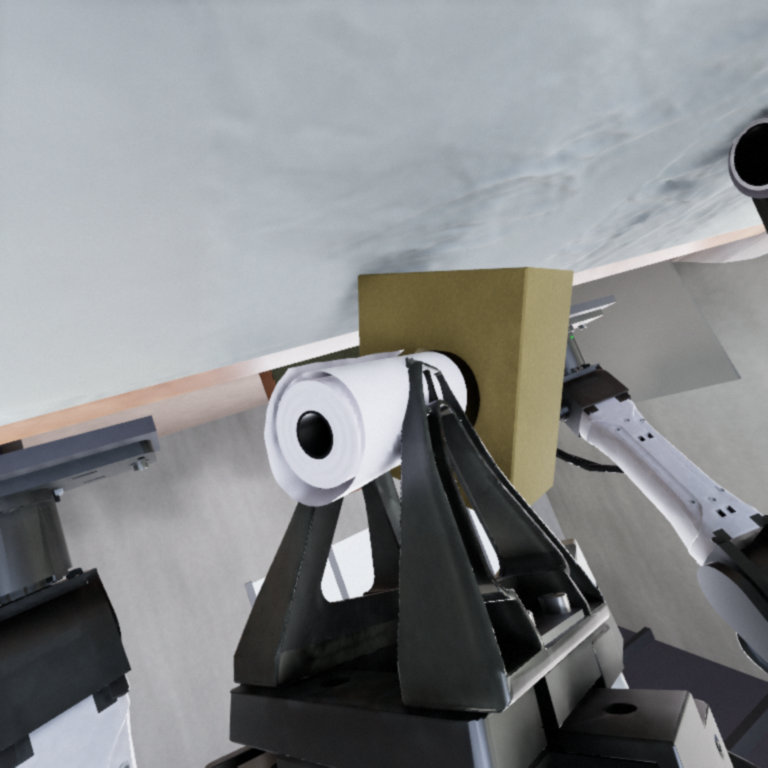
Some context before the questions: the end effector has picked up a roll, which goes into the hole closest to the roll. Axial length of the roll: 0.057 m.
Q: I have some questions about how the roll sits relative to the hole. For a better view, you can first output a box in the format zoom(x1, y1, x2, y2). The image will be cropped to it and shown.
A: zoom(170, 200, 510, 540)
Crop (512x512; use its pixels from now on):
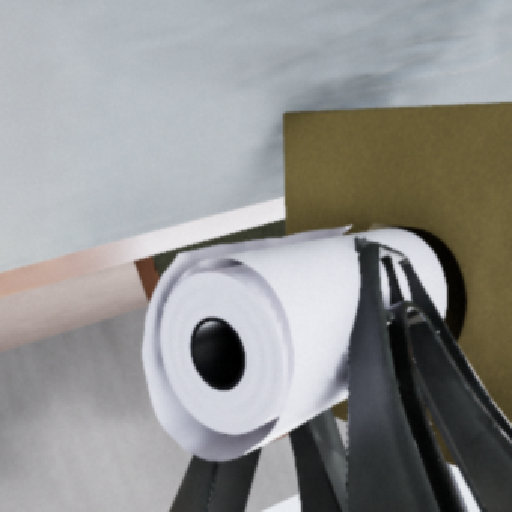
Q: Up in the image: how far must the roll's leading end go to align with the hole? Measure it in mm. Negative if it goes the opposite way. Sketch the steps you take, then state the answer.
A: Leading end at (376, 300), hole at (398, 302)
Gap along the axis ≈ 7.2 mm
Pushed straight in, it lands at (394, 295)
Its miss has a component of 8.5 px up in the image
Scale that way ≈ 4.04 px/mm
Offset = 8.5 / 4.04 = 2.1 mm
Answer: -2.1
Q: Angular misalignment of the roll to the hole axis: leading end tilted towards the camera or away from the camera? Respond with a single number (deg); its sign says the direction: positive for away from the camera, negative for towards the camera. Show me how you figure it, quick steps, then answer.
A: Leading end at (376, 300)
50 mm back along its center line: (237, 350)
If it were straight, that would be at (205, 356)
The difference has a component of 27.7 px towards the camera
At about 3.25 px/mm, that's 27.7 / 3.25 = 8.5 mm
Its rear end leans asin(8.5 / 50) = 10° that way, so its leading end points away from the camera
Answer: 10
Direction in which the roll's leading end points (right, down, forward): [0.55, -0.14, 0.82]
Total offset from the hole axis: 2.1 mm
